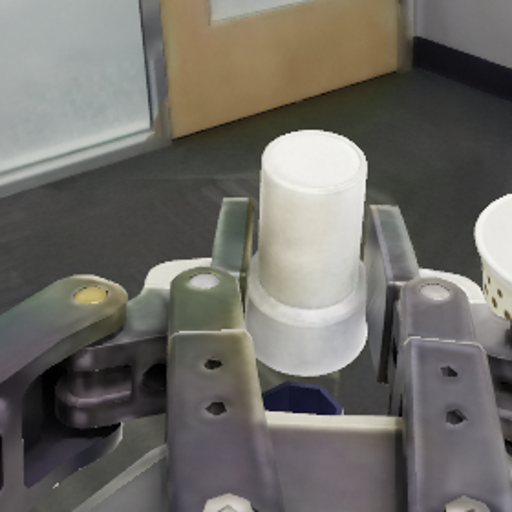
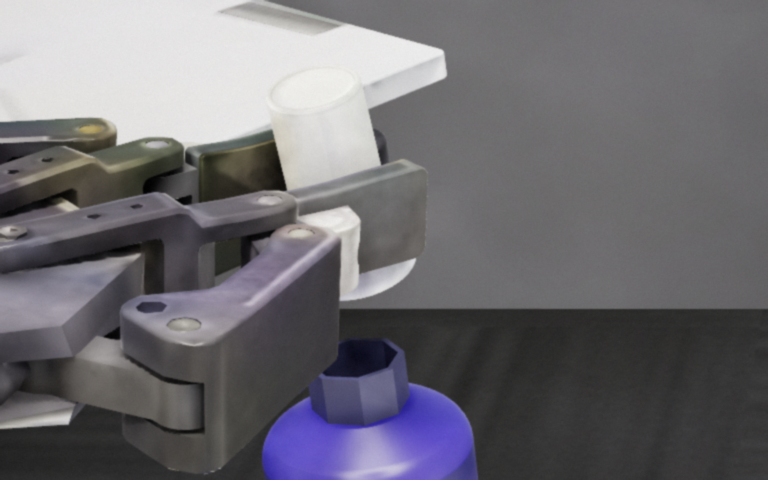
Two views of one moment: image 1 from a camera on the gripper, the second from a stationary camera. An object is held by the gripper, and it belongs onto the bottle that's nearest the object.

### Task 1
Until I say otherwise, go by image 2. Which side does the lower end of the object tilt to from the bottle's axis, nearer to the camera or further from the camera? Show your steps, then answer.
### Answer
If it were straight, the object would be seen about 67° from end-on
It's seen about 58° from end-on
Its top leans 67 - 58 = 9° nearer to the camera, so its lower end points further from the camera
So: Further
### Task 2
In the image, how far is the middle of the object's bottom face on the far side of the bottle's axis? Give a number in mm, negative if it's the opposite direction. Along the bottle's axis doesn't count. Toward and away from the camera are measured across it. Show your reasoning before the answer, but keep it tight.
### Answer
Image 2: lower end at [355, 265], bottle at [354, 358]
Image 1: lower end at [304, 326], bottle at [294, 415]
Let g be the gap along the axis, d the offset away from image 2's camera, and s the offset to the right in image 2
s ≈ 3.0 mm
In image 2 it looks 21.0 mm out along the axis: 0.9 g + 0.44 d = 21.0
In image 1 it looks 2.9 mm across the axis (right is positive): -0.79 d + 0.61 s = 2.9
Solving: g = 24.0 mm, d = -1.4 mm
So: -1.4
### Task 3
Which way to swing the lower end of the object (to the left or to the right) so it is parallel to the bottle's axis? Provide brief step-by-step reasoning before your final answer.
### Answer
Lower end at [355, 265]
30 mm back along its center line: [329, 153]
If it were straight, that would be at [338, 143]
The difference has a component of 10.9 px to the left
At about 4.48 px/mm, that's 10.9 / 4.48 = 2.4 mm
Its top leans asin(2.4 / 30) = 5° that way, so its lower end points to the right
So: Left
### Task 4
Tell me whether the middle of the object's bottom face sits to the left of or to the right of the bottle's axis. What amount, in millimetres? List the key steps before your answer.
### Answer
Lower end at [355, 265], bottle at [354, 358]
Gap along the axis ≈ 24.0 mm
Pushed straight on, it lands at [367, 359]
Its miss has a component of 13.0 px to the right
Scale that way ≈ 4.26 px/mm
Offset = 13.0 / 4.26 = 3.1 mm
So: Right, 3.1 mm
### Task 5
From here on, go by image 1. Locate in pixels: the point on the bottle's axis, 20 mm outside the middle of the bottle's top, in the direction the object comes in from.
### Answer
[292, 345]
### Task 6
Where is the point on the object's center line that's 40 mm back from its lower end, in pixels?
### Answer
[313, 185]
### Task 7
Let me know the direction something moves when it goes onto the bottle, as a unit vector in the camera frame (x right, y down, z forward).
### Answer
[0.02, 0.94, 0.33]
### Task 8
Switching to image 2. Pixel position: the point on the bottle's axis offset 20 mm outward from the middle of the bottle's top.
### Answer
[344, 281]
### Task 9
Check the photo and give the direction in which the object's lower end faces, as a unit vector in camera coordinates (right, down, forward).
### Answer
[0.19, 0.83, 0.52]
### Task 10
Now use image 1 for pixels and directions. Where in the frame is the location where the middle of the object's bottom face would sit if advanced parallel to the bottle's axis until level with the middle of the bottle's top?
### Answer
[306, 409]
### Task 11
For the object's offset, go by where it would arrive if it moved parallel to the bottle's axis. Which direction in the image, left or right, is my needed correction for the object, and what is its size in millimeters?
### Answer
Left, 2.9 mm
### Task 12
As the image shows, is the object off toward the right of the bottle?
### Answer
Yes
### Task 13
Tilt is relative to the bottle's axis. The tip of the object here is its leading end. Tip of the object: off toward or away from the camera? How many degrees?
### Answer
Away, 9°
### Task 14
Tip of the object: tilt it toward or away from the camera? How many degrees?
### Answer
Toward, 9°
